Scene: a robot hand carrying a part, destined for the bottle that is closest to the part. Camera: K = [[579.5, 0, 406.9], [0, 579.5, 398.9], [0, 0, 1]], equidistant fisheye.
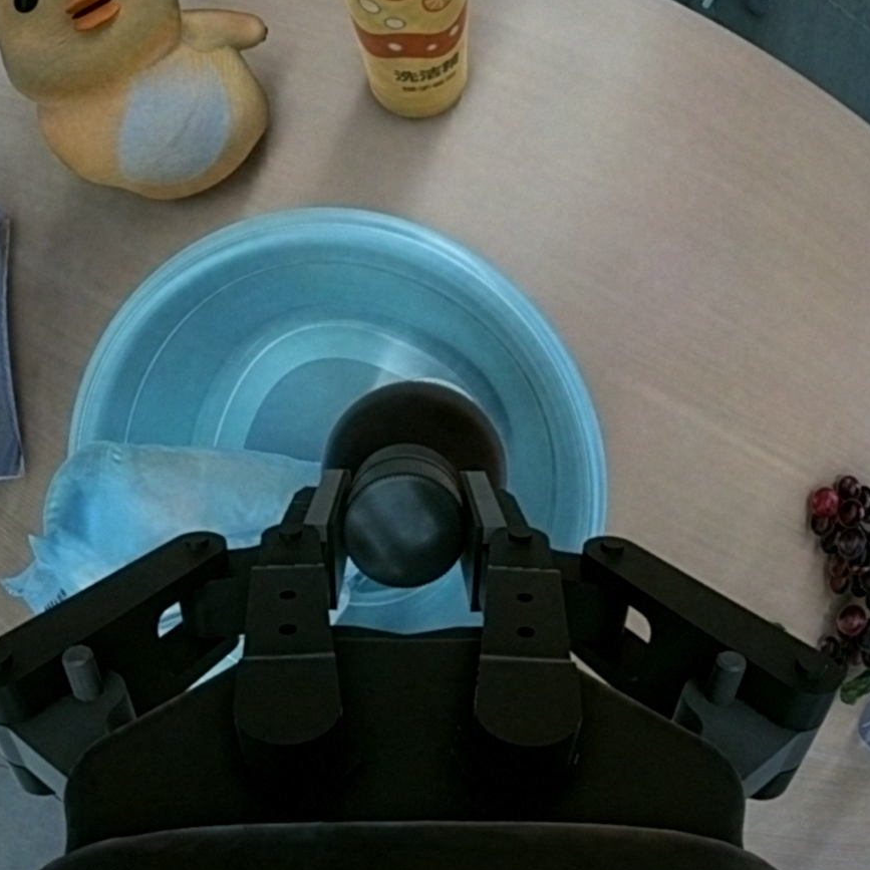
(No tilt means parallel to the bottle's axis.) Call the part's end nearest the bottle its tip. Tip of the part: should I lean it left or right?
Right.
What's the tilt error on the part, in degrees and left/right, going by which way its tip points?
5° left
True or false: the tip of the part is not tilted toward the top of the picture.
False
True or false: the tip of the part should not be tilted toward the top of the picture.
True
